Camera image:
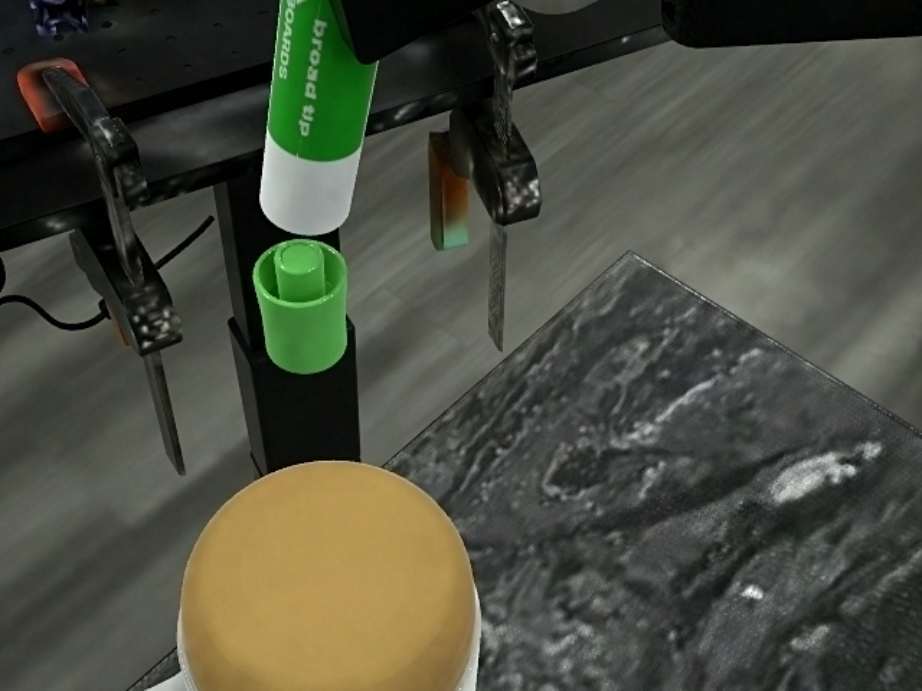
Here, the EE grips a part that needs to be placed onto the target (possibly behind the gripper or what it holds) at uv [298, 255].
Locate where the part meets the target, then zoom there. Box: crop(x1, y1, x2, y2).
crop(210, 70, 440, 300)
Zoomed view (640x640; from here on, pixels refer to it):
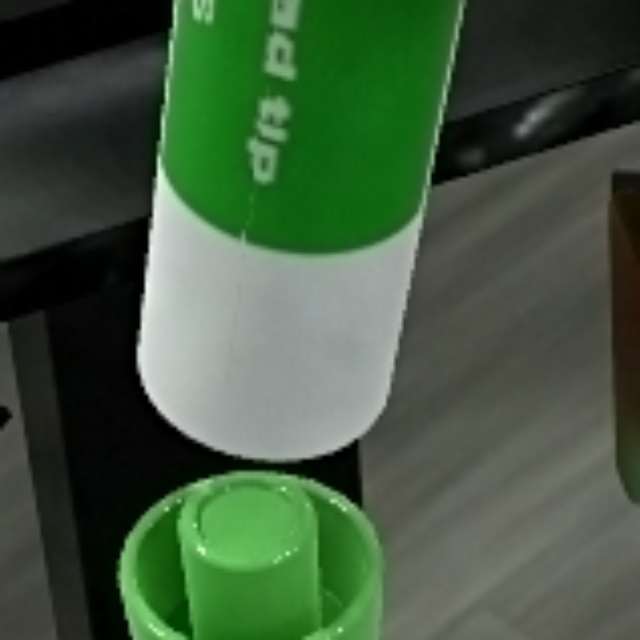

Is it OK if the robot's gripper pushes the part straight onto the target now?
Not yet. Tilt the part's upper end 9° to the left, pivoting on its leading end. Move the part 2 mm to the left. Then push it straight on.
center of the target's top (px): [247, 516]
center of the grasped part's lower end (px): [263, 376]
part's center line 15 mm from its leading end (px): [288, 209]
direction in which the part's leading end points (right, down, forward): [-0.20, 0.63, 0.75]
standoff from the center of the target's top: 13 mm
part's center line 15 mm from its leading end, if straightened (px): [251, 205]
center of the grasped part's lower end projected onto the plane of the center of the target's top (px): [272, 505]
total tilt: 9°
